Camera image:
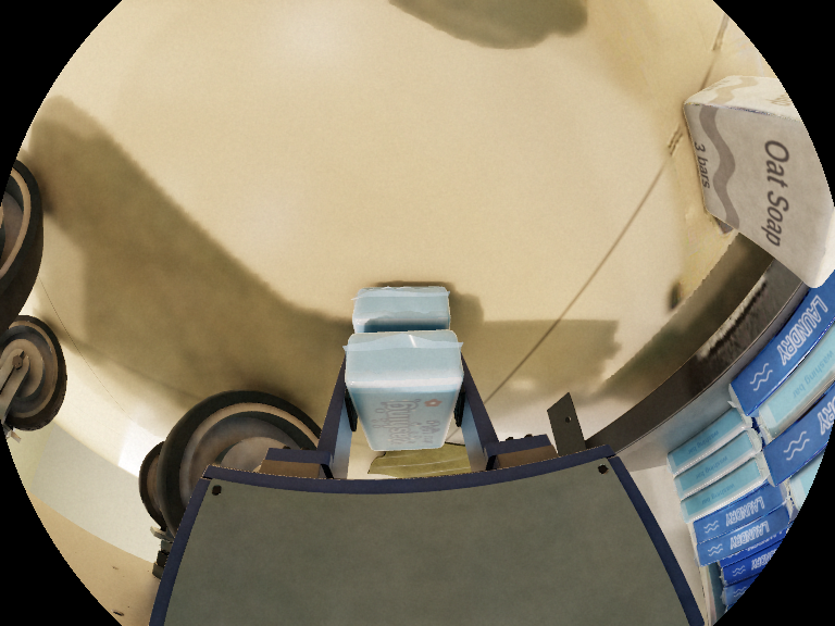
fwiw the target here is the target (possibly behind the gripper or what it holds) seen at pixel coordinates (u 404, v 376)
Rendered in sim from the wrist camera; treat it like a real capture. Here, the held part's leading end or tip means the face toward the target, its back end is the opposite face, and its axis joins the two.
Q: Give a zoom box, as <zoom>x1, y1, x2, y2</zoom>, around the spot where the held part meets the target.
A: <zoom>320, 260, 510, 450</zoom>
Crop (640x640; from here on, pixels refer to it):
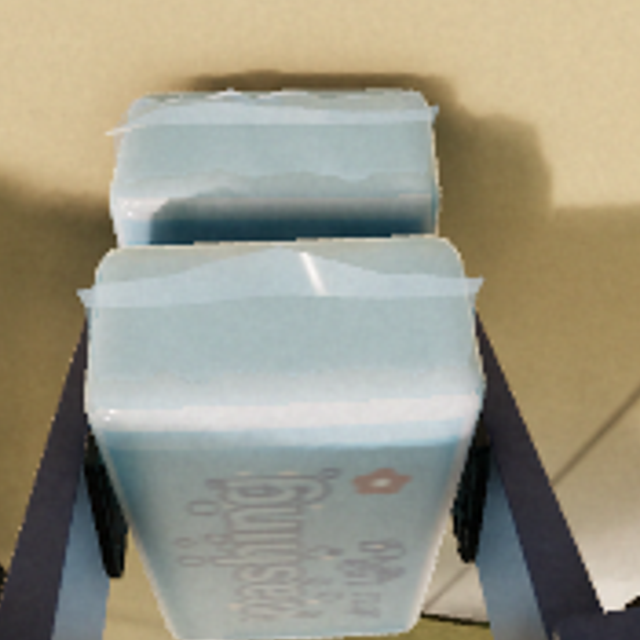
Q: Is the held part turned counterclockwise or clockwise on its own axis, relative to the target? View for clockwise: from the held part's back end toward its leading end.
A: clockwise
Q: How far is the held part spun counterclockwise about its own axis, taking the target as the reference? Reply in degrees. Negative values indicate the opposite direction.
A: -2
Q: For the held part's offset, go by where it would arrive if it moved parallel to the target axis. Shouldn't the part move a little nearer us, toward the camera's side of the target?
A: No
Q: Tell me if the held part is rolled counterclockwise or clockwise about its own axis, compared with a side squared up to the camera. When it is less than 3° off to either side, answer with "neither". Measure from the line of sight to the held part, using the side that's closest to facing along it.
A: neither
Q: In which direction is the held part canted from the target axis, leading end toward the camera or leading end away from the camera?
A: toward
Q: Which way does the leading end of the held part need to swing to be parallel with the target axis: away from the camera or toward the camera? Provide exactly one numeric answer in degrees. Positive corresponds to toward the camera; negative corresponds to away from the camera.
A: -4
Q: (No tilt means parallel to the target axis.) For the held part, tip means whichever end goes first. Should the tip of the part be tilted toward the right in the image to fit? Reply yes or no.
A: yes
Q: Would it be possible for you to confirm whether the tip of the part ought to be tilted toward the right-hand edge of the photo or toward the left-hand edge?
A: It ought to be tilted toward the right-hand edge.
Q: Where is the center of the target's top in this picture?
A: (285, 392)
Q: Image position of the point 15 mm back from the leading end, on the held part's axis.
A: (287, 484)
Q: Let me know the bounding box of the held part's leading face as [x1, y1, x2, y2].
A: [103, 226, 451, 521]
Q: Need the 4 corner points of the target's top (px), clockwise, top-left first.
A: (111, 206), (433, 203), (406, 514), (187, 513)
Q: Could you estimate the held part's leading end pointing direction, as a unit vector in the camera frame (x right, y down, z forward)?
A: [-0.07, -0.72, 0.69]
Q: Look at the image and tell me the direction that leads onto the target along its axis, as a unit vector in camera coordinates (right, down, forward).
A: [0.00, -0.67, 0.74]
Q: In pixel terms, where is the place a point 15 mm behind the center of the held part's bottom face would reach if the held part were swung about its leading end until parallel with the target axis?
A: (280, 481)
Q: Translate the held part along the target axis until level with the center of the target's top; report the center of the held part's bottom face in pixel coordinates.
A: (284, 382)
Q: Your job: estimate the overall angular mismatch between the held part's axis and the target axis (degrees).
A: 6
